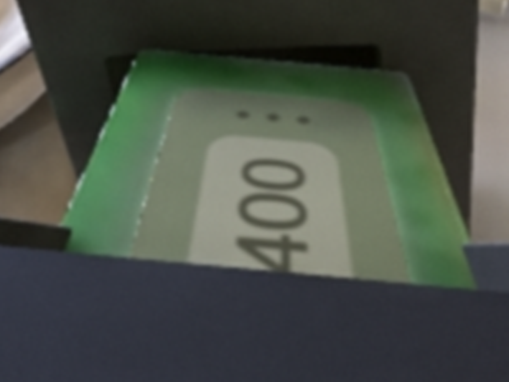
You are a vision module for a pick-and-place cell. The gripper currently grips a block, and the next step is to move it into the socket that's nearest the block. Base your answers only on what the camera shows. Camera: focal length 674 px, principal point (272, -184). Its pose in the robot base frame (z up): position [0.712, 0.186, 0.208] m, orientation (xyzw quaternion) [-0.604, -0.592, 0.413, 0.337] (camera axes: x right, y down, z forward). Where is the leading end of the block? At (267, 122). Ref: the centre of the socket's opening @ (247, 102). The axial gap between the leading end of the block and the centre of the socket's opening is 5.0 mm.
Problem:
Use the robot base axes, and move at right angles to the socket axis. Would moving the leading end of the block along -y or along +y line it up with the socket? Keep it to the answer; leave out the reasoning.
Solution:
-y

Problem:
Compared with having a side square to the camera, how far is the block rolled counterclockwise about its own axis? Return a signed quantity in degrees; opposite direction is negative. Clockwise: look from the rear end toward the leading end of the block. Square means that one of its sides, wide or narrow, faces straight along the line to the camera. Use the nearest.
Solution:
-3

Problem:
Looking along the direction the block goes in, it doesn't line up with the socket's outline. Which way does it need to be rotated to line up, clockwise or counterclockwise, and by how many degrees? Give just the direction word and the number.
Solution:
counterclockwise 10

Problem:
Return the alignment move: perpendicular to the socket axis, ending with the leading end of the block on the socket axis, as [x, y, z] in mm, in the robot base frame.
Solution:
[0.0, -4.7, 0.7]

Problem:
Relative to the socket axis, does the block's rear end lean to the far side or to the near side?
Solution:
near side
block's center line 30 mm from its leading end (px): (264, 221)
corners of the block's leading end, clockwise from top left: (139, 46), (408, 69), (393, 197), (130, 174)
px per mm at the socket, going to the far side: 3.2
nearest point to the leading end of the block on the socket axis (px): (246, 121)
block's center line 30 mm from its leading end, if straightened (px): (259, 266)
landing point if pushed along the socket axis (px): (268, 103)
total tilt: 19 deg
